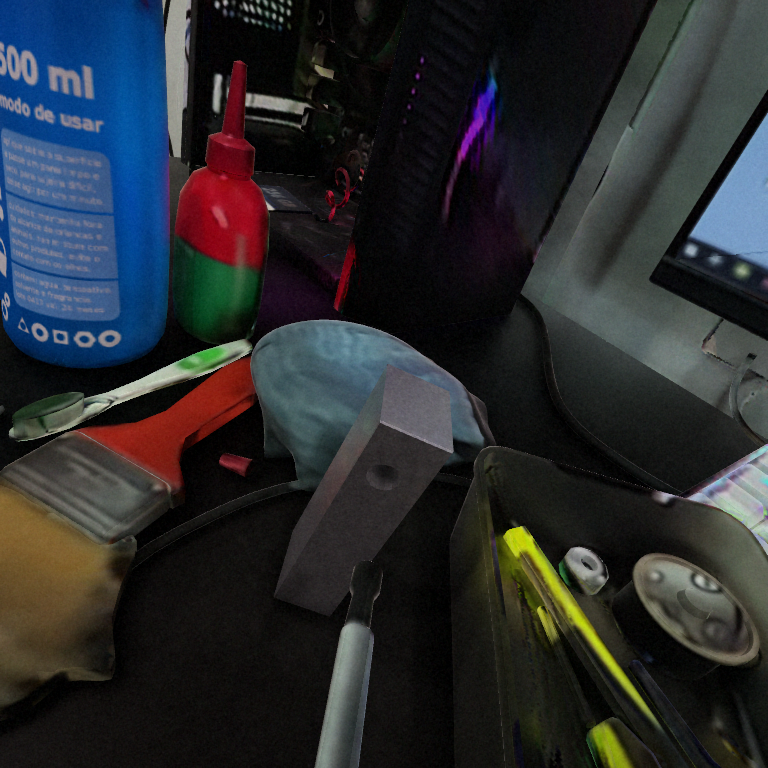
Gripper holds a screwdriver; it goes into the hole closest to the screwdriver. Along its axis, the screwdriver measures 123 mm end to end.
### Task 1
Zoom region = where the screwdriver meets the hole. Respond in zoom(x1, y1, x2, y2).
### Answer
zoom(310, 400, 610, 700)
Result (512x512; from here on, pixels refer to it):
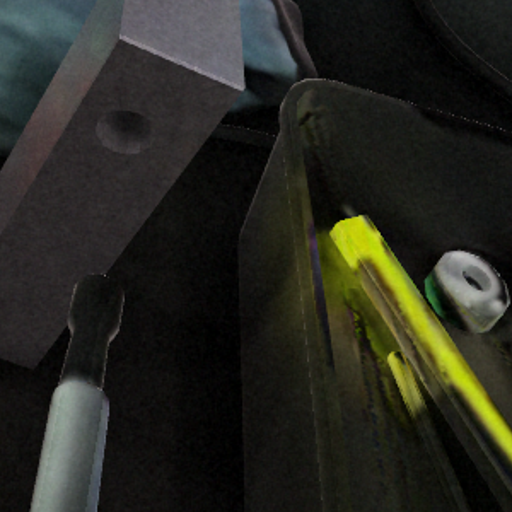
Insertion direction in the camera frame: [0.07, -0.54, 0.84]
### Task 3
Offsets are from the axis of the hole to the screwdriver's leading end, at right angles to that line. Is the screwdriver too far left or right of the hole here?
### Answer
left
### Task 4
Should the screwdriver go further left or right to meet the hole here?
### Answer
right
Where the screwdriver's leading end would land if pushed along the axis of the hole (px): (118, 132)
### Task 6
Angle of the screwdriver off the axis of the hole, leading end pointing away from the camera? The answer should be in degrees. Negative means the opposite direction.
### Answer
+5
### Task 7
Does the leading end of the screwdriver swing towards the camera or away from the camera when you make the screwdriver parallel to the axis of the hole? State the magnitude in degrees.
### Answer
Towards, 5°
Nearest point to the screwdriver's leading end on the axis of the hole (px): (108, 290)
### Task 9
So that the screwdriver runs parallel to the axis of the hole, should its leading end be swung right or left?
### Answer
Left
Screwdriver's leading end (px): (99, 289)
